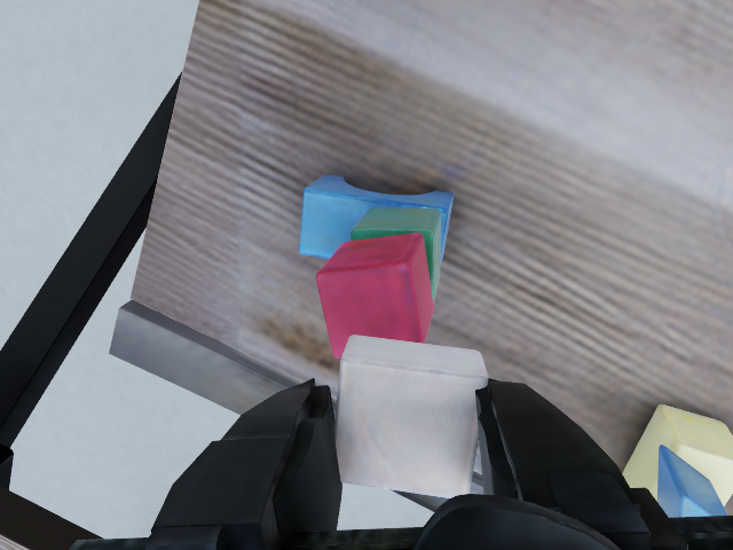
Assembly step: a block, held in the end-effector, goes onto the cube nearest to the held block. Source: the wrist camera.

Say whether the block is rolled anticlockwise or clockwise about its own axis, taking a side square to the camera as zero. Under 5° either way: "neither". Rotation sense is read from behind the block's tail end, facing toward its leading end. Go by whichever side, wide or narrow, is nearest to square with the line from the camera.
neither
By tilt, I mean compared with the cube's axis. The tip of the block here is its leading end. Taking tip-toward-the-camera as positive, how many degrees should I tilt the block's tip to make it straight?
10.9 degrees
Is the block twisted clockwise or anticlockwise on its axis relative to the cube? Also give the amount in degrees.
Clockwise, 14.6°
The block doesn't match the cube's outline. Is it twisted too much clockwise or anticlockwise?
clockwise
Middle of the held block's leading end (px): (407, 398)
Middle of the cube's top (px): (368, 314)
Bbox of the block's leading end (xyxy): [339, 332, 481, 462]
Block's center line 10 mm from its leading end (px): (406, 419)
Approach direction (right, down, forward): [0.23, -0.37, 0.90]
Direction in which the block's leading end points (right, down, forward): [0.10, -0.22, 0.97]
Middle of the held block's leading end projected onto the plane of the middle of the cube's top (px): (425, 331)
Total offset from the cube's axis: 0.0177 m
